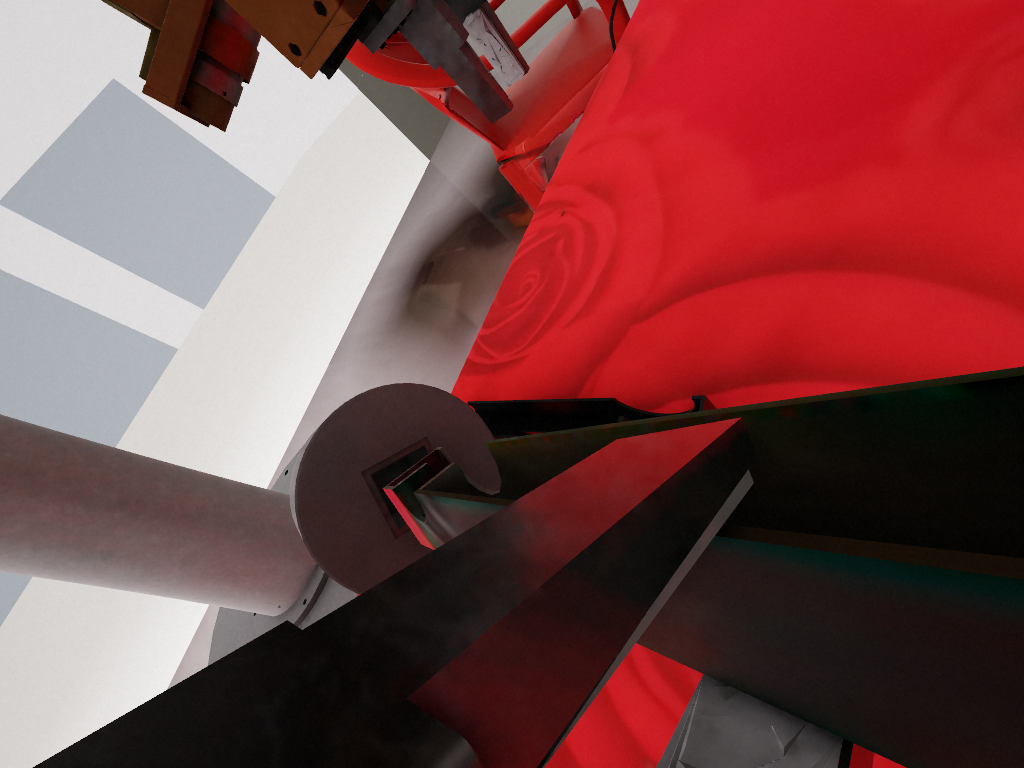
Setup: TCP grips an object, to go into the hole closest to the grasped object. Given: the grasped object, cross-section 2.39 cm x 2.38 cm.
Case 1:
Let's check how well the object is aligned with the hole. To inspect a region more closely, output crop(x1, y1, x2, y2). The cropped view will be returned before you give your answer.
crop(340, 410, 550, 620)
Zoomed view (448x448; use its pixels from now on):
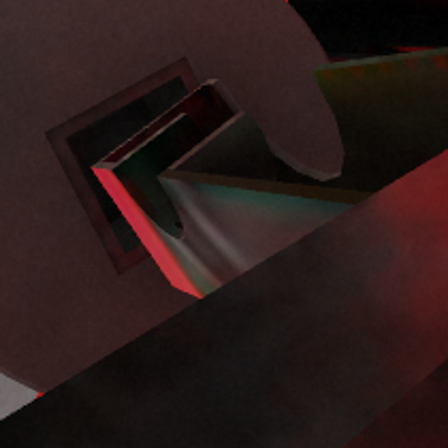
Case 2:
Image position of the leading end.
(190, 180)
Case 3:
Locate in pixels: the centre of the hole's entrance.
(153, 162)
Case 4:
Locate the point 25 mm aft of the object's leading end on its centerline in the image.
(246, 187)
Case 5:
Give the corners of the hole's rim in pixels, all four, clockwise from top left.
(64, 138), (179, 75), (235, 184), (125, 254)
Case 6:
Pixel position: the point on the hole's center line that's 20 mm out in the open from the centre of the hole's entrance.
(184, 164)
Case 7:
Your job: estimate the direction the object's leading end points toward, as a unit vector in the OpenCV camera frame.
[-0.49, 0.17, 0.86]
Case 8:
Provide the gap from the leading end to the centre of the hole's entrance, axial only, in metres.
0.0293
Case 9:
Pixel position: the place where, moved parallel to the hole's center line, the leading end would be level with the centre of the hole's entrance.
(143, 174)
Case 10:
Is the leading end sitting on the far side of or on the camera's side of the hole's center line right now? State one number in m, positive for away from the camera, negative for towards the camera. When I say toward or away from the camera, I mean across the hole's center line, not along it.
-0.0015
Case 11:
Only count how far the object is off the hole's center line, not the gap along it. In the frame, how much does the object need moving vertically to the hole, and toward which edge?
2.6 mm, toward the top edge
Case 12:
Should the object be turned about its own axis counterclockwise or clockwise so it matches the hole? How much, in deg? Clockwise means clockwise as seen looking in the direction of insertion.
7° clockwise
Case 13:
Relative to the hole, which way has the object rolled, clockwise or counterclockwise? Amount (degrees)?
7° counterclockwise
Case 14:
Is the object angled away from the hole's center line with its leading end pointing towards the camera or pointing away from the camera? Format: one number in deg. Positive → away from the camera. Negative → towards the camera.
-1
